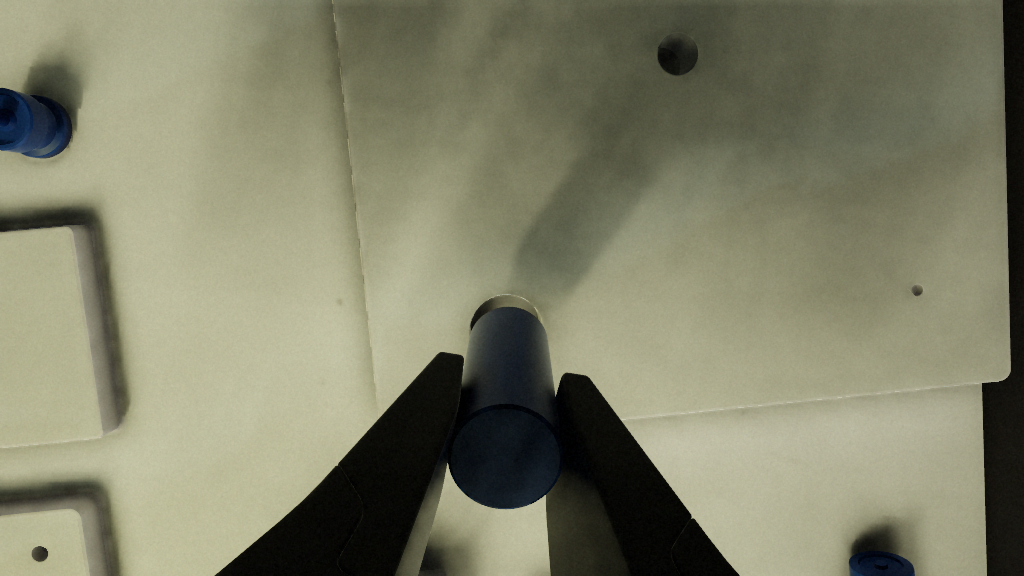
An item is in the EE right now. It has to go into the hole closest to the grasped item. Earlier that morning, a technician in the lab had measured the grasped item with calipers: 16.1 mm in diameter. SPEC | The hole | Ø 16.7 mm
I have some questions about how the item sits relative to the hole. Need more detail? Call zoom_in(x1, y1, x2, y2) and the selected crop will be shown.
zoom_in(390, 270, 650, 530)
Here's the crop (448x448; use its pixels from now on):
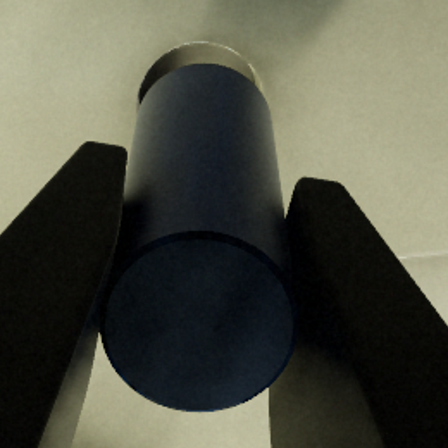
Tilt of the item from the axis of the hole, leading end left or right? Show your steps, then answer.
Leading end at (204, 127)
30 mm back along its center line: (201, 229)
If it were straight, that would be at (217, 181)
The difference has a component of 16.1 px left
At about 10.53 px/mm, that's 16.1 / 10.53 = 1.5 mm
Its back end leans asin(1.5 / 30) = 3° that way, so its leading end points right
Answer: right
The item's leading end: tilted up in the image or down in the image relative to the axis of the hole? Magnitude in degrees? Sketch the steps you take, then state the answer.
Leading end at (204, 127)
30 mm back along its center line: (201, 229)
If it were straight, that would be at (217, 181)
The difference has a component of 48.9 px down in the image
At about 10.36 px/mm, that's 48.9 / 10.36 = 4.7 mm
Its back end leans asin(4.7 / 30) = 9° that way, so its leading end points up in the image
Answer: 9° up
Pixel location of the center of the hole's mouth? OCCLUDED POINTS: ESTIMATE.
(201, 105)
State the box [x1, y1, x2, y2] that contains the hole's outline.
[137, 43, 263, 168]
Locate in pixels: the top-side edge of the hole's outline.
(201, 42)
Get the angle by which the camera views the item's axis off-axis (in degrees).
19
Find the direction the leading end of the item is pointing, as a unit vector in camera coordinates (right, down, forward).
[0.00, -0.25, 0.97]
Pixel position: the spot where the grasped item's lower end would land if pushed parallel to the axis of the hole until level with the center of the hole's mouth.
(198, 104)
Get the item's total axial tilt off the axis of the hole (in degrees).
10
